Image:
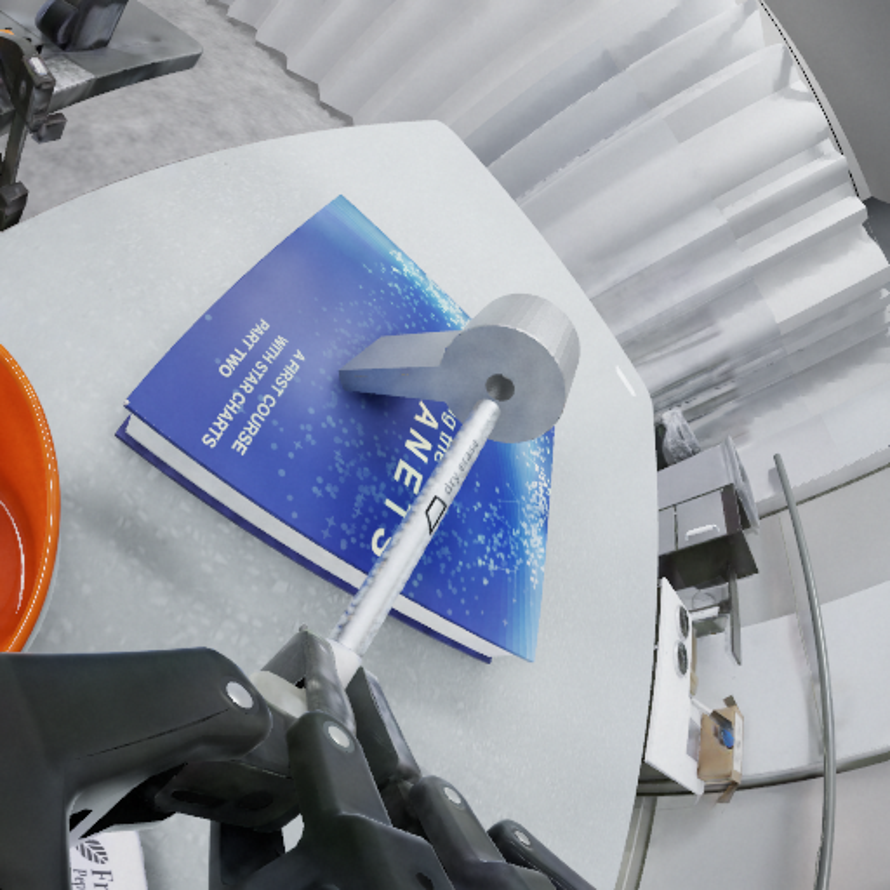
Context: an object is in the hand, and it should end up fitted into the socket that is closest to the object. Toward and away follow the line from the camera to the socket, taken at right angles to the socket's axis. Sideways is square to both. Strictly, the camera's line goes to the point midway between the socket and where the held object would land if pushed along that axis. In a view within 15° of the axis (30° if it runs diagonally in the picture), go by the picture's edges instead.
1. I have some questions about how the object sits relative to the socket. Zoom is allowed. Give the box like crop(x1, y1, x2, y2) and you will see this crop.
crop(390, 320, 570, 500)
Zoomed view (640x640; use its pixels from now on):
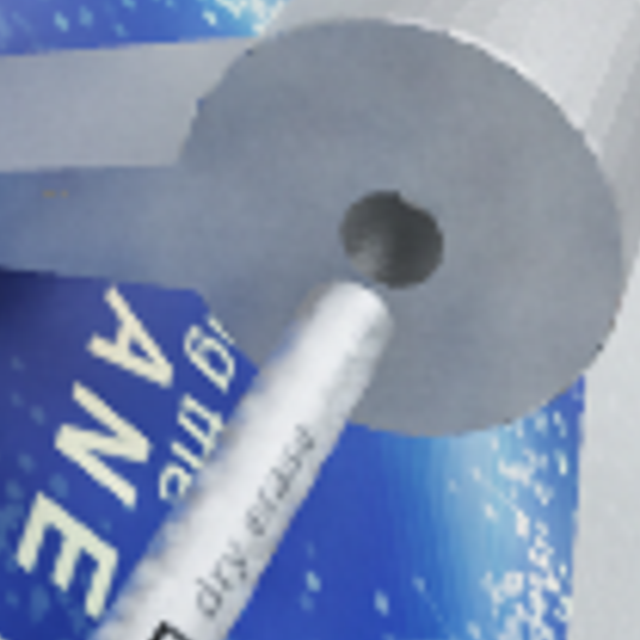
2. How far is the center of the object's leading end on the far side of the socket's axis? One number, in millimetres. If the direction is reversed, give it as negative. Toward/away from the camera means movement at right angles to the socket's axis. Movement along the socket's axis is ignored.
1
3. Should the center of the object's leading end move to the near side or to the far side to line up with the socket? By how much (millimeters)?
1 mm to the near side
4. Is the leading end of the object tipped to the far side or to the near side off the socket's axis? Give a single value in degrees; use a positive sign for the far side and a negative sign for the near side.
-9
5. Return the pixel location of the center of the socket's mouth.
(391, 240)
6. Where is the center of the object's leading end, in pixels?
(350, 315)
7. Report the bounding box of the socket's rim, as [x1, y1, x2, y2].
[340, 192, 443, 287]
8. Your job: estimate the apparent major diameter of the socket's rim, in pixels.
107
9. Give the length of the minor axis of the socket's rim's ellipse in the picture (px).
90
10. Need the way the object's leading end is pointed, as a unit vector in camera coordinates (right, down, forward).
[0.42, -0.65, 0.64]
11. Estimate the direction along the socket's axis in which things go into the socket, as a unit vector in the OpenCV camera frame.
[0.37, -0.55, 0.75]
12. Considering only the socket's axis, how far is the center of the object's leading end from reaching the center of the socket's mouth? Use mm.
16 mm
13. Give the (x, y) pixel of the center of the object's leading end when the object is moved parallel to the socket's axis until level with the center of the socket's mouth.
(392, 245)
